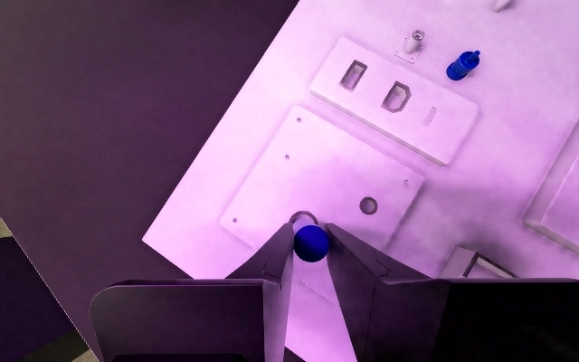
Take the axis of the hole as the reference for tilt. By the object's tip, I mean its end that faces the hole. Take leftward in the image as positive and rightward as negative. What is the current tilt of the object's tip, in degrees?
4.9°
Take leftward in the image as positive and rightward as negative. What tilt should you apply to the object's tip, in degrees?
-4.9°
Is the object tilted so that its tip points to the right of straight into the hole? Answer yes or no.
no
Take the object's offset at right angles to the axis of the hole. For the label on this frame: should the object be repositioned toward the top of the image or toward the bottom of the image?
Top
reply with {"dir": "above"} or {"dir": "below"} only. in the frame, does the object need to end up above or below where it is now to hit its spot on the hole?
{"dir": "above"}
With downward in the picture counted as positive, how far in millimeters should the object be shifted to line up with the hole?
-1.6 mm
